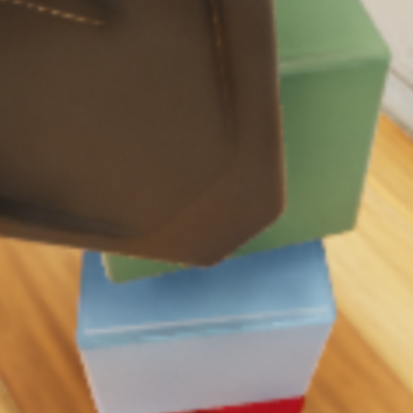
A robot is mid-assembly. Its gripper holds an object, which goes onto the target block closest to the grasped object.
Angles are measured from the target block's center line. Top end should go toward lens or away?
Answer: toward
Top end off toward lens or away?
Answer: away
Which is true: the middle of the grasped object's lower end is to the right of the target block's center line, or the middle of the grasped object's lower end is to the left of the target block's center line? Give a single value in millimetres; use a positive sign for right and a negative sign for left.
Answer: +1.1
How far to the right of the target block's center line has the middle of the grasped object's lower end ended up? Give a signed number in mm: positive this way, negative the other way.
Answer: +1.1
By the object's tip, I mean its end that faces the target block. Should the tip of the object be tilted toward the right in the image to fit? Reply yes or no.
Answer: no
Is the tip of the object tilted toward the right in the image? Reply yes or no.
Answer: yes
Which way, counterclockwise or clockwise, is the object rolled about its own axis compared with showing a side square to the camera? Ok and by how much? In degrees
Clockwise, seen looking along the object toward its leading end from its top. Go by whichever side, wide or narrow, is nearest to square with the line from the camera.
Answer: Counterclockwise, 9°
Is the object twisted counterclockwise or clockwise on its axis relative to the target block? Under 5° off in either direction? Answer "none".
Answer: Counterclockwise
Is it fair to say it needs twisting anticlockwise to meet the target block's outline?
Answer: No
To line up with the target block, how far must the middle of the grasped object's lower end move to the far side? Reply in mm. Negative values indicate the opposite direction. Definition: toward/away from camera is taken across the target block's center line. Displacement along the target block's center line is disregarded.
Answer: -6.3
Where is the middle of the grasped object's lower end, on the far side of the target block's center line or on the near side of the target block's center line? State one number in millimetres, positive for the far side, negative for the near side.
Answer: +6.3
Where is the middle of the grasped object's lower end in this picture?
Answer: (215,164)
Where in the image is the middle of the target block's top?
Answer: (204,214)
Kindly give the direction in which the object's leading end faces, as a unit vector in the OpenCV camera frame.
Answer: [-0.06, 0.74, 0.67]
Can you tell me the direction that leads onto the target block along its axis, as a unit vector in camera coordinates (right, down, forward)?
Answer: [-0.12, 0.68, 0.72]
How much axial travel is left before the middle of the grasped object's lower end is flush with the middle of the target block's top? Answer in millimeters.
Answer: 1.9 mm
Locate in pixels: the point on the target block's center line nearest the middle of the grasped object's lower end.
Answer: (204,206)
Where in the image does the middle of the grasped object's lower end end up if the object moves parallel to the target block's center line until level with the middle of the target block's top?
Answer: (214,172)
